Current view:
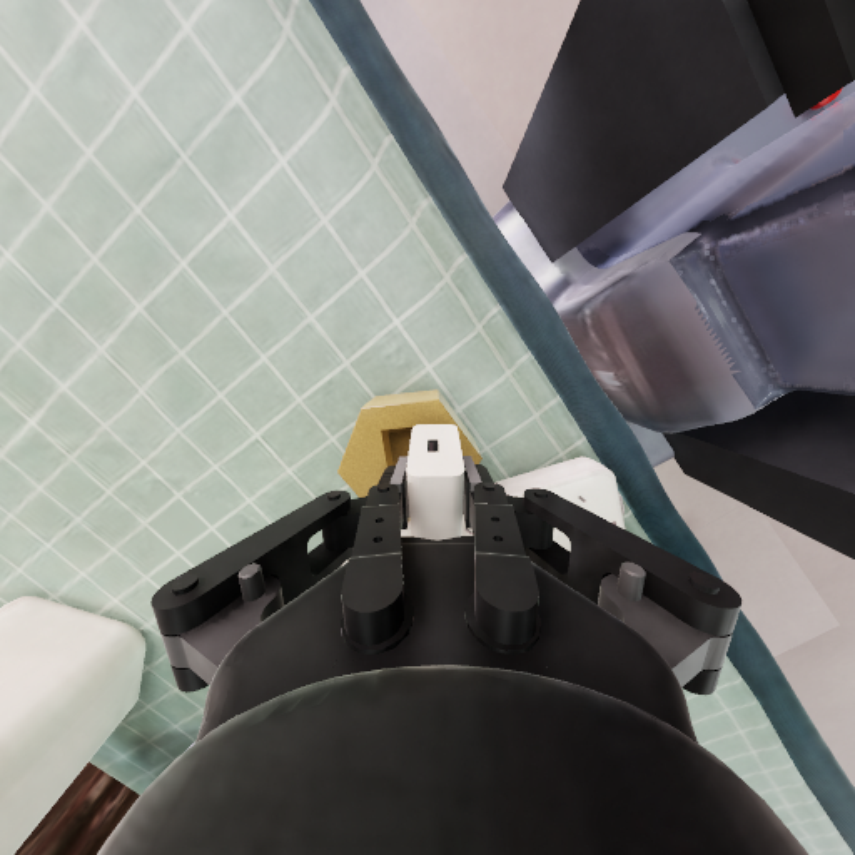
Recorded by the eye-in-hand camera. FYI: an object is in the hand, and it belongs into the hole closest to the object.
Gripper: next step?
Tilt the object's tail end 11° toward the viewer, pivoting on its leading end. Twist it 5° anticlockwise, as seen from its tail end. Shift the object 16 mm to the left and 9 mm away from the viewer. Then push it straight in.
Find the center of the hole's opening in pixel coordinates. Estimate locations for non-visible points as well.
(408,466)
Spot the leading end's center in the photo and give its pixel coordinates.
(435,459)
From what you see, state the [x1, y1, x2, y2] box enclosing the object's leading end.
[415, 423, 453, 491]
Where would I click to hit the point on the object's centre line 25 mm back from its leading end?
(435,485)
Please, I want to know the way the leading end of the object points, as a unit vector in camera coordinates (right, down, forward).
[0.02, -0.45, 0.89]
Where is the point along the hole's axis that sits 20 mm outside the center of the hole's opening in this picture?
(405,479)
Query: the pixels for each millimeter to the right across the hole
1.5
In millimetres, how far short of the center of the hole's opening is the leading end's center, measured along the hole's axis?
Can't tell exactly from this far: probably 0 to 13 mm. A closer look would settle it.
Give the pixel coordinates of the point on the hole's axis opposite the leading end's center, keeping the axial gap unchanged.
(407,470)
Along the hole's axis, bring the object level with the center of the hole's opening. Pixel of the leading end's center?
(435,455)
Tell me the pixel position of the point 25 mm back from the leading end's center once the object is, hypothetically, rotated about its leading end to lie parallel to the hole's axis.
(435,477)
